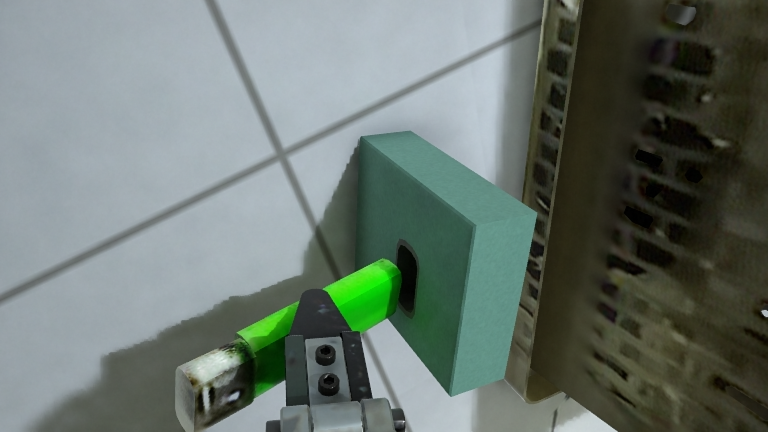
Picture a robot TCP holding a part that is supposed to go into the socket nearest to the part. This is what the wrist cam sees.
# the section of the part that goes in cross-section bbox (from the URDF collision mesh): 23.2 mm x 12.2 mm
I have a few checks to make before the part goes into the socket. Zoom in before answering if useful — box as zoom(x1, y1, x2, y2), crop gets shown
zoom(140, 62, 510, 432)
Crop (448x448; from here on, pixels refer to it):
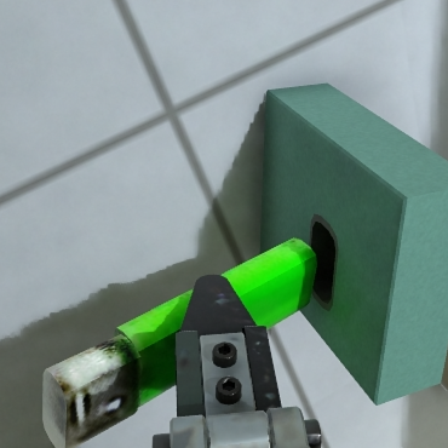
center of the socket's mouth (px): (321, 262)
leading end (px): (299, 272)
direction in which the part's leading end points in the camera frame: [0.72, -0.30, 0.62]
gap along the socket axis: 5.6 mm
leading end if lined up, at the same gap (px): (305, 266)
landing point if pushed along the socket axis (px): (315, 268)
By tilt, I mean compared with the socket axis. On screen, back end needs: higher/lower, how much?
Higher, 11.1°
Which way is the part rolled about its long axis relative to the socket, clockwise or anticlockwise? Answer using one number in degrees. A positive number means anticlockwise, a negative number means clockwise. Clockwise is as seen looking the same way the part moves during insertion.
-7.9
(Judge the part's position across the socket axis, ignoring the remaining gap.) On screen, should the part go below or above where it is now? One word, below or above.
above
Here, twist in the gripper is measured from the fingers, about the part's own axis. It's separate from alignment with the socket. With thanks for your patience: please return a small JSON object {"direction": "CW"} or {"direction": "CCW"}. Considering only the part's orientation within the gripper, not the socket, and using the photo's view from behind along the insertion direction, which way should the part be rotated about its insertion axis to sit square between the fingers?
{"direction": "CCW"}
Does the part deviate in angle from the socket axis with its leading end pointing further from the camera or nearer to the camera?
further
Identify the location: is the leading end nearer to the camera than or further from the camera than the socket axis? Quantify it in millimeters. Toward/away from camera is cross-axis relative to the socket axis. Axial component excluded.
5.0 mm further
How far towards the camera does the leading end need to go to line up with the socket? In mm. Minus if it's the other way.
5.0
